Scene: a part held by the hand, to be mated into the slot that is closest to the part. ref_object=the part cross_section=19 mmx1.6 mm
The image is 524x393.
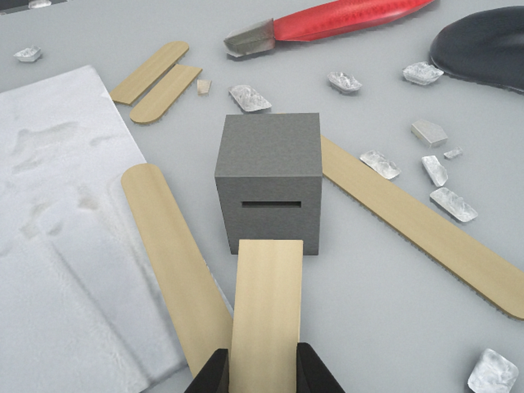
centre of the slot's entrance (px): [271, 204]
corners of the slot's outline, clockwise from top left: [241, 201], [301, 201], [301, 207], [242, 207]
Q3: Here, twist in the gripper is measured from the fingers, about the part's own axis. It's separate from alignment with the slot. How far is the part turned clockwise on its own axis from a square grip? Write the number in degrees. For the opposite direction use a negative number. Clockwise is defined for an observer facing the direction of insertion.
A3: -20.0
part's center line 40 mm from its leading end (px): [262, 389]
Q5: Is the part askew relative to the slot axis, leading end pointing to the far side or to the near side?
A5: near side
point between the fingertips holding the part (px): [262, 364]
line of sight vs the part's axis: 82.0°
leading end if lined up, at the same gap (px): [267, 260]
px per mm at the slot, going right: 2.9
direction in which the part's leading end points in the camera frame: [0.06, -0.97, 0.24]
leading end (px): [270, 240]
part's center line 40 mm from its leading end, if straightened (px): [262, 383]
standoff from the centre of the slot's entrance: 23.3 mm
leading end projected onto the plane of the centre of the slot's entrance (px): [273, 182]
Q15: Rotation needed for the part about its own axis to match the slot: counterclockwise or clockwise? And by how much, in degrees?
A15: clockwise, 14.4°
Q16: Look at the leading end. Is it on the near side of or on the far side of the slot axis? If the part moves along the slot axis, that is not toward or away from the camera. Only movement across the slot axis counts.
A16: near side
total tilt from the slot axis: 28.6°
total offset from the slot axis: 10.8 mm
